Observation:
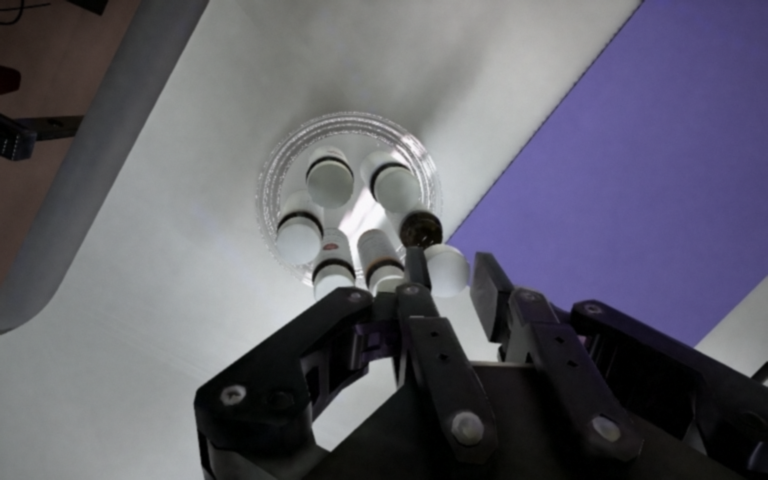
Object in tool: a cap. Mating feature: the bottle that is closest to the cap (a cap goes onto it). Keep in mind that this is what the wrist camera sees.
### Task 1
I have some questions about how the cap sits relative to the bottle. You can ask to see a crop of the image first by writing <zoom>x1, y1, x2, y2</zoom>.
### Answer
<zoom>370, 210, 470, 310</zoom>
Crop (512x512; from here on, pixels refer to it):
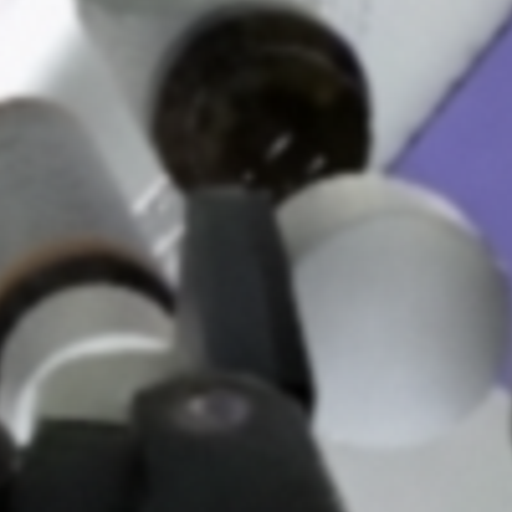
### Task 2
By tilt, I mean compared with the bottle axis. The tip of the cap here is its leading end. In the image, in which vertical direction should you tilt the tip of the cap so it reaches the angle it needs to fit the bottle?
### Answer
Up
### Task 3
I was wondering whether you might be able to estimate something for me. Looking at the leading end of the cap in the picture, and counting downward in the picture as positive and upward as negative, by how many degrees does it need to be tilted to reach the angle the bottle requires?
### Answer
-5.7°
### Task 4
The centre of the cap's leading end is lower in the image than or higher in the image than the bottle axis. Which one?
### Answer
lower
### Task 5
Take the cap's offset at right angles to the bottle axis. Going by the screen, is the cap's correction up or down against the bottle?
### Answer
The correction is up on the screen.
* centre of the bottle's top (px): (285, 146)
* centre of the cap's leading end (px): (355, 284)
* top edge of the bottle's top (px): (289, 60)
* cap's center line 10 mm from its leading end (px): (383, 318)
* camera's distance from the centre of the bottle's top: 20.4 cm
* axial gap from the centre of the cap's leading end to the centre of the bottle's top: 27 mm
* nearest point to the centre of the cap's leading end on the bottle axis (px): (361, 242)
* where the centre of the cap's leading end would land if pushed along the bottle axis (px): (281, 183)
